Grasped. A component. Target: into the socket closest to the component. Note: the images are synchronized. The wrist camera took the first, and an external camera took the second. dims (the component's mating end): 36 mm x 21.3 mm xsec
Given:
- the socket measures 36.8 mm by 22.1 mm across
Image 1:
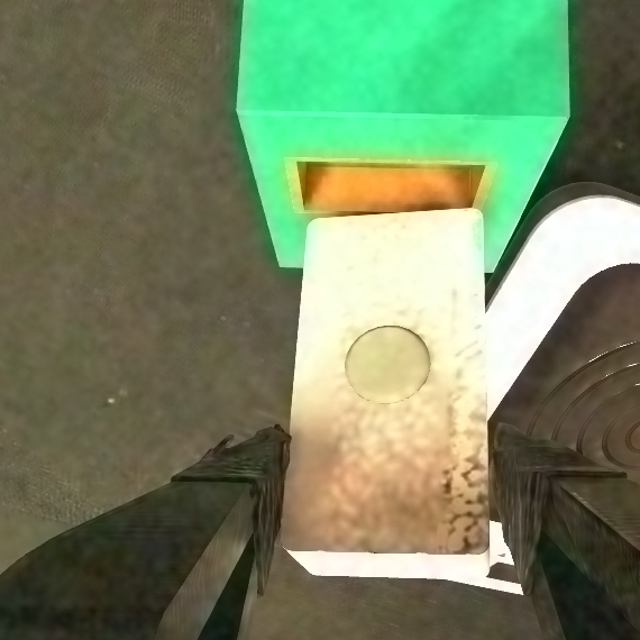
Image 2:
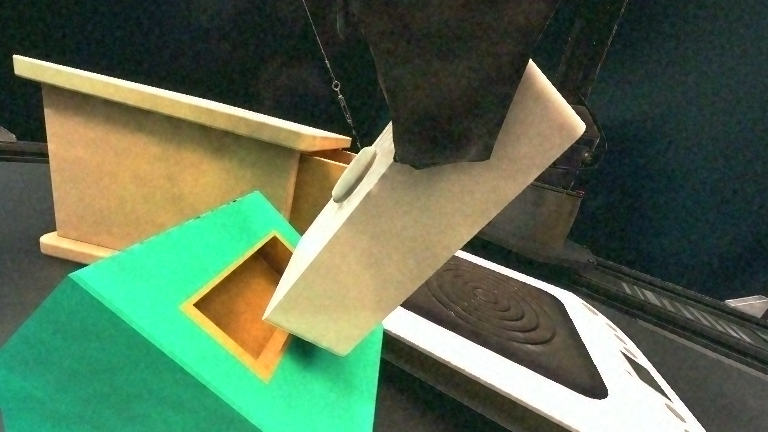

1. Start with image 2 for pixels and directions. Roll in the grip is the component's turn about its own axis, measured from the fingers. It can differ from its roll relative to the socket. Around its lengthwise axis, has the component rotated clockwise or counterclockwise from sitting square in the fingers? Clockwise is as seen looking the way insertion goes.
Counterclockwise
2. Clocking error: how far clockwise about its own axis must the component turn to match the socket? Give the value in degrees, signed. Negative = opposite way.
+9
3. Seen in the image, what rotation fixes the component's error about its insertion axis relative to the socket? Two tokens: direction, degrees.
clockwise 9
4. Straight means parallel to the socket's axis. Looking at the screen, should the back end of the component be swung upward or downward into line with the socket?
downward
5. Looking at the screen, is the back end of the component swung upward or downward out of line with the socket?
upward
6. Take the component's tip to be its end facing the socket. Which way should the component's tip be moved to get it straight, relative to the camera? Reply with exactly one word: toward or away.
toward
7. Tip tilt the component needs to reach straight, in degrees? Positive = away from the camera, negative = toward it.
-4°
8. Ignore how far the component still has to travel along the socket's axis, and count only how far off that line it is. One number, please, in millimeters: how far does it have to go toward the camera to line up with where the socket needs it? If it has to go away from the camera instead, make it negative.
+5 mm
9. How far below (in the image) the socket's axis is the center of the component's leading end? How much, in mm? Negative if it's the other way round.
+8
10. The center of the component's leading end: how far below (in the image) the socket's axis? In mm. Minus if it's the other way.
+8
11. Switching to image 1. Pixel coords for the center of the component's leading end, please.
(399, 242)
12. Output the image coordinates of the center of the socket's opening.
(388, 189)
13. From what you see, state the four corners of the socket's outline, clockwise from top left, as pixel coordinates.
(296, 161), (486, 165), (469, 214), (304, 210)
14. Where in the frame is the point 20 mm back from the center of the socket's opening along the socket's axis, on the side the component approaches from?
(386, 280)
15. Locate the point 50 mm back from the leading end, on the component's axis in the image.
(391, 460)
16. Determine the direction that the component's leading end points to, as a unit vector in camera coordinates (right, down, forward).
[0.06, -0.92, 0.39]
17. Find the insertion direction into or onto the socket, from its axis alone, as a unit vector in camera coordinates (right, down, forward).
[0.04, -0.98, 0.18]
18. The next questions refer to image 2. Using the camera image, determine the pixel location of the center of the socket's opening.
(272, 289)
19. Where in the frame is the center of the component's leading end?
(316, 290)
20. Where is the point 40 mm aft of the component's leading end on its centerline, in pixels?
(405, 189)
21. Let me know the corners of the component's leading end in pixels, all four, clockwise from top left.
(299, 239), (350, 270), (339, 360), (259, 323)
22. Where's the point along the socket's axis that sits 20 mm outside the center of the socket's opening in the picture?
(322, 251)
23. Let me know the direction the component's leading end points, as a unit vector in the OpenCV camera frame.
[-0.63, 0.71, 0.32]
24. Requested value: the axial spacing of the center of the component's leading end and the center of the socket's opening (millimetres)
8 mm
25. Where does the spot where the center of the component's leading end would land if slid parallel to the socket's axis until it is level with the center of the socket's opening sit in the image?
(297, 303)
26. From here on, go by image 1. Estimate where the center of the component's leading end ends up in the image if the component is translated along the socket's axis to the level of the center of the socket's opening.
(400, 207)
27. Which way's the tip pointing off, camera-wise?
Away from the camera.
